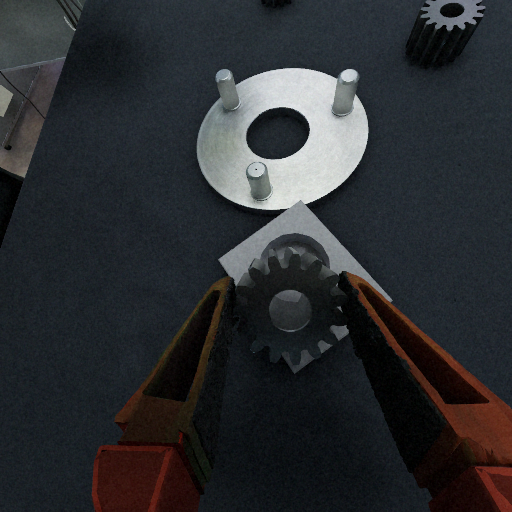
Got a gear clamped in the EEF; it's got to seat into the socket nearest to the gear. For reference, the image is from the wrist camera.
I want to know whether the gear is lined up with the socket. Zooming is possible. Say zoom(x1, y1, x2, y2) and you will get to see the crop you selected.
zoom(160, 200, 390, 430)
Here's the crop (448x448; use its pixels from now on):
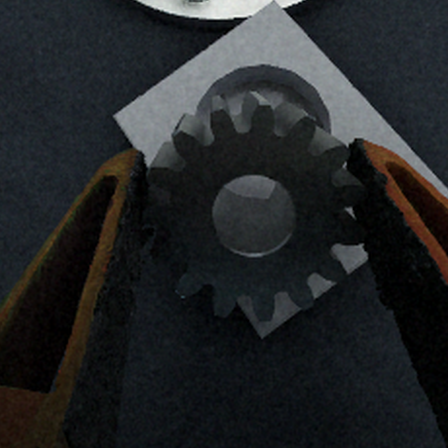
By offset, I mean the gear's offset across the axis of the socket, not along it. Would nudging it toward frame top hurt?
No
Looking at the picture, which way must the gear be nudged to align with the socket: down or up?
Up
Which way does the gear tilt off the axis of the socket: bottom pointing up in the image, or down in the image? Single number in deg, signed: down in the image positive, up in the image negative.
-23
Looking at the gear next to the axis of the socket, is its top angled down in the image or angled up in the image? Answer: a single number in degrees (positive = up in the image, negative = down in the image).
-23
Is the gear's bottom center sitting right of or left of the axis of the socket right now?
left
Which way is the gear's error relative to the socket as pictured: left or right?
Left
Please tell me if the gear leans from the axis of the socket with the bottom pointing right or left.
left
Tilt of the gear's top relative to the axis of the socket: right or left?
right
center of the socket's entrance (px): [260, 128]
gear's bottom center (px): [243, 178]
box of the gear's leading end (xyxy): [157, 92, 331, 262]
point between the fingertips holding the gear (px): [245, 182]
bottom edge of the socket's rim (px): [263, 198]
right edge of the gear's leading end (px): [333, 174]
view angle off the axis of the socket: 13°
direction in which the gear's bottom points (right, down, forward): [0.05, -0.11, 0.99]
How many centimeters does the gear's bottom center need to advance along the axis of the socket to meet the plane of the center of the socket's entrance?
Unclear from nearly end-on: probably 1.90 to 3.40 cm. A side view would settle it.
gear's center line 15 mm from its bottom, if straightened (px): [240, 169]
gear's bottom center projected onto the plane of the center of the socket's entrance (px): [248, 191]
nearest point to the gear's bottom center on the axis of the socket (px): [258, 101]
